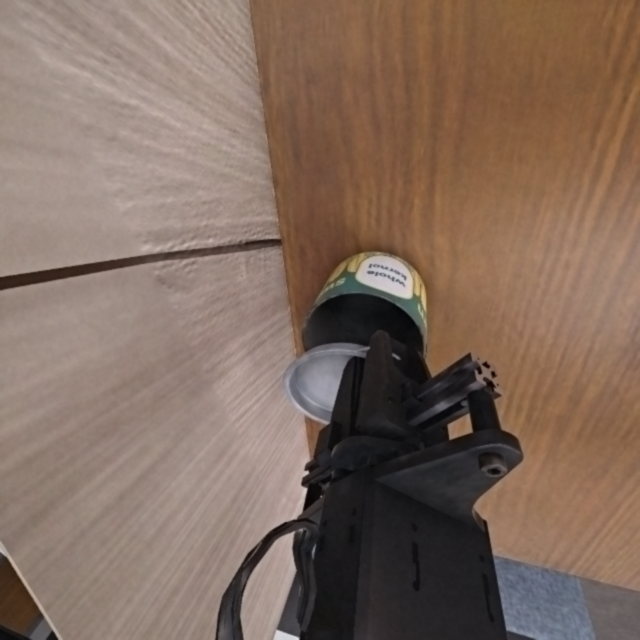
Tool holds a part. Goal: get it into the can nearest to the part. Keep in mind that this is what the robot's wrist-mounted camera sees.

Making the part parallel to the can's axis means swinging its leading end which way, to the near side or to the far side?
Far side
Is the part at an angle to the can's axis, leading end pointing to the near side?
Yes
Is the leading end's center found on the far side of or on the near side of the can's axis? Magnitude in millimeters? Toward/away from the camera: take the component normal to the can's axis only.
Far side, 18.1 mm
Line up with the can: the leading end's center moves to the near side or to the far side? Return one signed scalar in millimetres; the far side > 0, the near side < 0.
-18.1
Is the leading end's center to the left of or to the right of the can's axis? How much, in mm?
Left, 1.6 mm
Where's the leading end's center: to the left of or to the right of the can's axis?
Left
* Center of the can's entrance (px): (361, 346)
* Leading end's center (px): (347, 381)
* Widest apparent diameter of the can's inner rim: 120 px
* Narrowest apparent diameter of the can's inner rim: 94 px
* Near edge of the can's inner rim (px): (375, 295)
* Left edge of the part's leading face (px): (293, 370)
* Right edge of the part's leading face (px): (403, 392)
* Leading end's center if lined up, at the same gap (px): (358, 357)
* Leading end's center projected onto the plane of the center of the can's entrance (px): (351, 370)
